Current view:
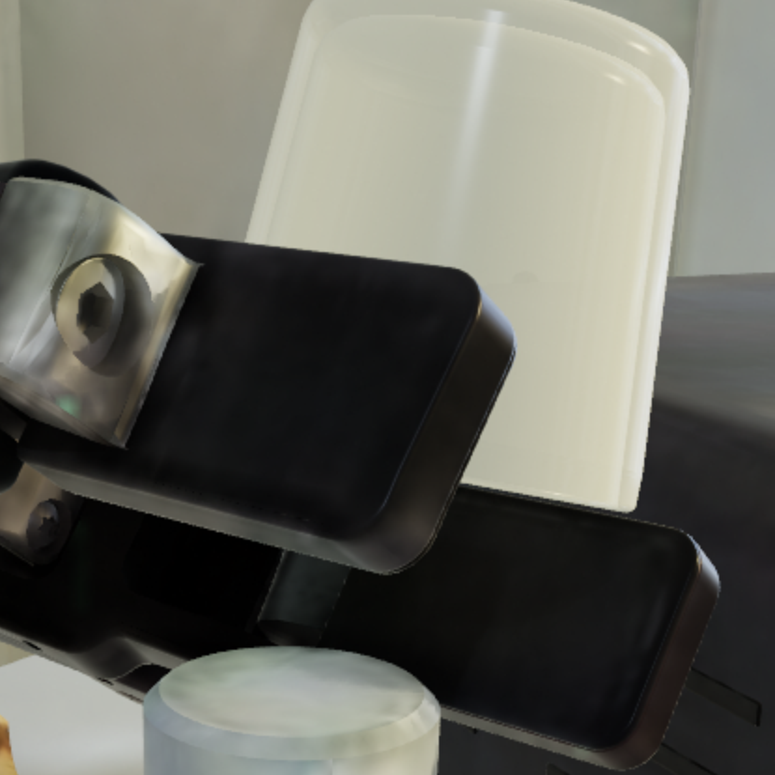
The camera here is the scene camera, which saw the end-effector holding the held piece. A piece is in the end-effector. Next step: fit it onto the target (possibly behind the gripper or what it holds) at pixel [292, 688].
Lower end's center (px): (416, 473)
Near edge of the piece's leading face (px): (431, 477)
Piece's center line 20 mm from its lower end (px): (459, 245)
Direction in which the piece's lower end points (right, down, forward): [-0.18, 0.97, 0.16]
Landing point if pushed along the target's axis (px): (406, 676)
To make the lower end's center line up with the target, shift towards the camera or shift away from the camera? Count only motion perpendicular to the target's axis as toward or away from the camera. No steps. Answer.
Towards
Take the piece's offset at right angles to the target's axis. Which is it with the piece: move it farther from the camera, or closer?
Move it closer to the camera, 4 mm.
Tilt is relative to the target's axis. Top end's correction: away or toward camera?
toward
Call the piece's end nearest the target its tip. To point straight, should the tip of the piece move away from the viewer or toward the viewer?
away
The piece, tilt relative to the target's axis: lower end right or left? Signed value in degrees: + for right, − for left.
-9
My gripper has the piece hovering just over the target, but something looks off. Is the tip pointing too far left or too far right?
Too far left.
